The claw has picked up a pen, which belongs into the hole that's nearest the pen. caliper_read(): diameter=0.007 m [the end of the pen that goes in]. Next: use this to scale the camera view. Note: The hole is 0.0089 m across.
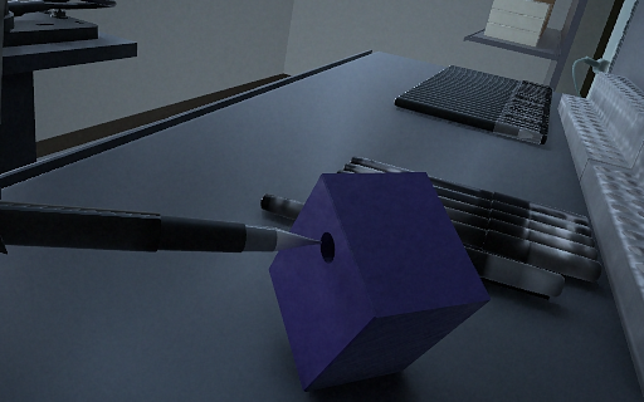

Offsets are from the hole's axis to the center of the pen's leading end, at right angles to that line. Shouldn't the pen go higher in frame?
No
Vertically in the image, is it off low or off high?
High
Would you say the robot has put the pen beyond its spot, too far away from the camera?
Yes
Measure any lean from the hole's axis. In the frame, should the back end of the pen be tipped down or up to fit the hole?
down
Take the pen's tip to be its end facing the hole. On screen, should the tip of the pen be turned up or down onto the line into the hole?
up
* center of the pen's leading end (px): (321, 242)
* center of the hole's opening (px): (327, 247)
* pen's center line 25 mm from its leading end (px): (237, 237)
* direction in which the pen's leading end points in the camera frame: [0.89, 0.09, 0.44]
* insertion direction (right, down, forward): [0.89, -0.04, 0.46]
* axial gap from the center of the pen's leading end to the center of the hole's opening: 0.3 mm
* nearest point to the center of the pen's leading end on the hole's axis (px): (326, 247)
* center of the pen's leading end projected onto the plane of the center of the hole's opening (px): (322, 242)
